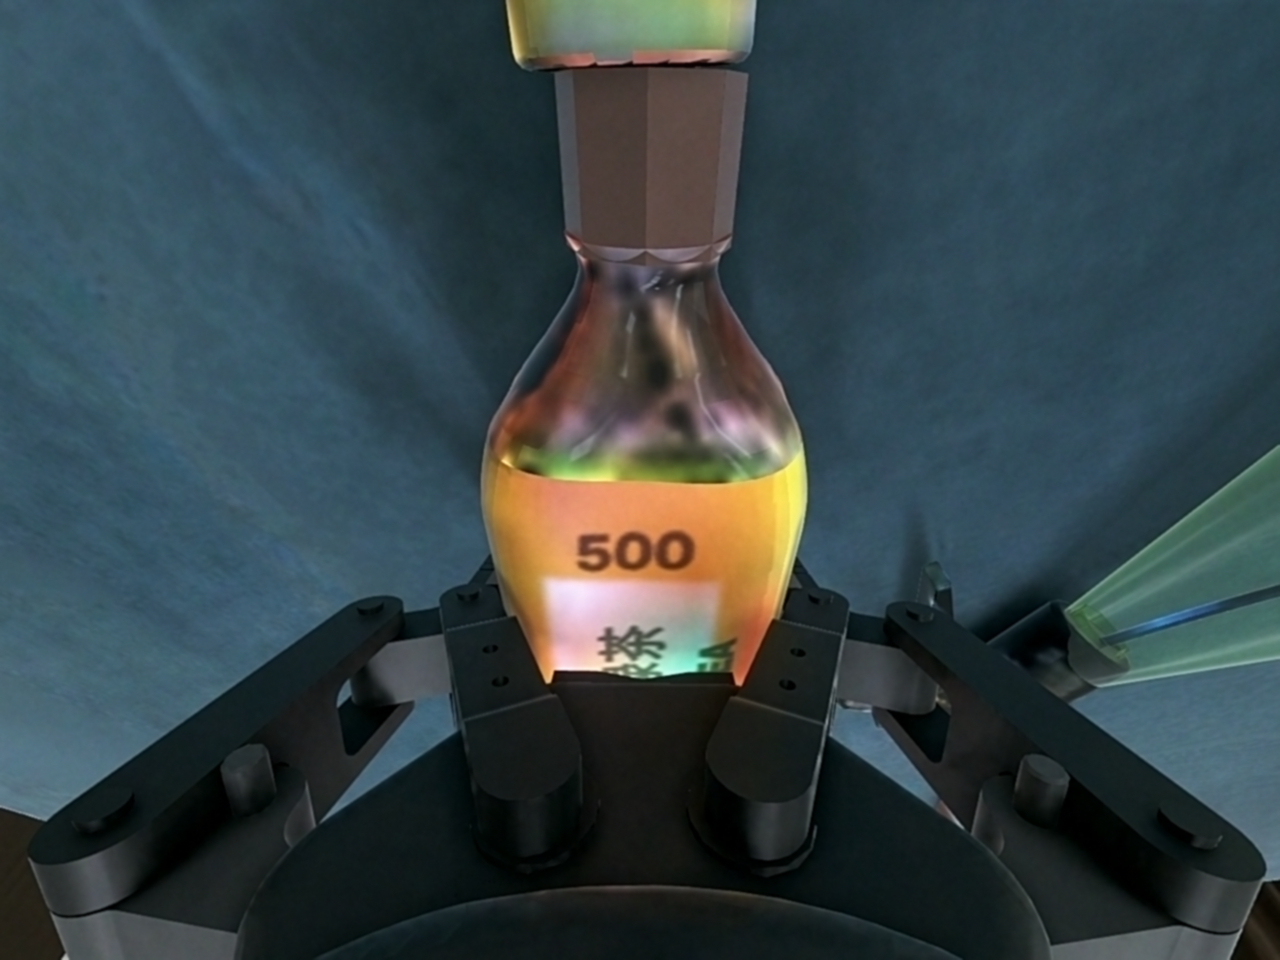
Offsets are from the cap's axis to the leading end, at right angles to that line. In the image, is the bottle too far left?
No
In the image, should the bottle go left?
Yes
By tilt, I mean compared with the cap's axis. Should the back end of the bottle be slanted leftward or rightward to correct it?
It should be slanted rightward.
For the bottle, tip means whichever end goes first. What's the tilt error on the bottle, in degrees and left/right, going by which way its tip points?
2° right
